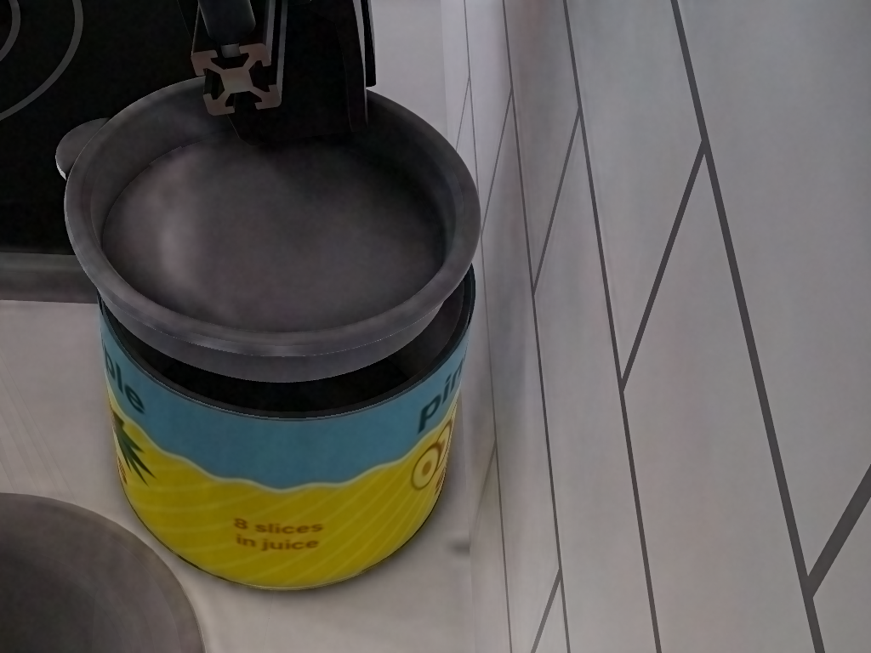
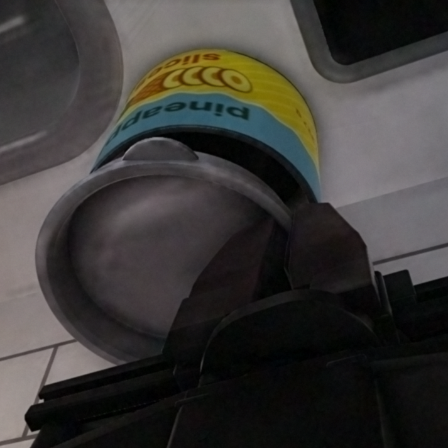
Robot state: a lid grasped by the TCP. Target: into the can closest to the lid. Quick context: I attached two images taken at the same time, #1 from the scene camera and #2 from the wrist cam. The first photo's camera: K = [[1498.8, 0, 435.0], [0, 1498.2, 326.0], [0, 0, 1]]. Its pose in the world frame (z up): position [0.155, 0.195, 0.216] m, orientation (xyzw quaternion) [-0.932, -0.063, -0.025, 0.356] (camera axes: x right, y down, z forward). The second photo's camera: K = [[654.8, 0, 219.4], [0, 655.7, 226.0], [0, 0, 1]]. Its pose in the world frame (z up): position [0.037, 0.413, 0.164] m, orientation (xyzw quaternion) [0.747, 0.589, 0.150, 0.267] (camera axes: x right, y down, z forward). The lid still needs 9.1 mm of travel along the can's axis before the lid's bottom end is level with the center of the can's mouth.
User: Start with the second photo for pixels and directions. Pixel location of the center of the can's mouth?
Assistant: [198, 236]
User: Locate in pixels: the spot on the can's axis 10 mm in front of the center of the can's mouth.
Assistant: [193, 260]
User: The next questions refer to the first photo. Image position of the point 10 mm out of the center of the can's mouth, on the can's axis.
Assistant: [289, 234]
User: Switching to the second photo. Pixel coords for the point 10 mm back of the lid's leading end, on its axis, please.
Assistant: [174, 279]
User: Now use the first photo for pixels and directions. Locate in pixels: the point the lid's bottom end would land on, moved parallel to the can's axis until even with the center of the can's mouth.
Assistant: [273, 287]
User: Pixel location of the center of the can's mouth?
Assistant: [288, 275]
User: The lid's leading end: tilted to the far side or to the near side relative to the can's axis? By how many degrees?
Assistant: Near side, 2°
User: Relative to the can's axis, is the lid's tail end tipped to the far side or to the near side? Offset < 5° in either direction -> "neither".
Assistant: neither
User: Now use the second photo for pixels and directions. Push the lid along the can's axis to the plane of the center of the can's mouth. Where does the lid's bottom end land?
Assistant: [184, 232]
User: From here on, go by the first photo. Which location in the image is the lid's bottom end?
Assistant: [274, 250]
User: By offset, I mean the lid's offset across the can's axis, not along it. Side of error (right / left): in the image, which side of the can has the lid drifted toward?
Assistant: Left
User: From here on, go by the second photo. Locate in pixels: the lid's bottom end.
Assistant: [179, 253]
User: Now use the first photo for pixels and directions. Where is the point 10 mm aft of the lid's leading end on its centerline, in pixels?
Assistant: [275, 205]
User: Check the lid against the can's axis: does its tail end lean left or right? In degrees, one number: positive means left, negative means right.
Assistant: -1
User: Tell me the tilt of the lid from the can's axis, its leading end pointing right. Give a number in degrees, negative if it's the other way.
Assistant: -1
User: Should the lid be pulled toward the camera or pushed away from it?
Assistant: pushed
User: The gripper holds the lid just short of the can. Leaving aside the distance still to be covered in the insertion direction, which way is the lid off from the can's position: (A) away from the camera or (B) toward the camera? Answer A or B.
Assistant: B
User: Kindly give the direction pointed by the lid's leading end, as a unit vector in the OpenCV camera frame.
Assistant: [-0.10, 0.68, 0.73]
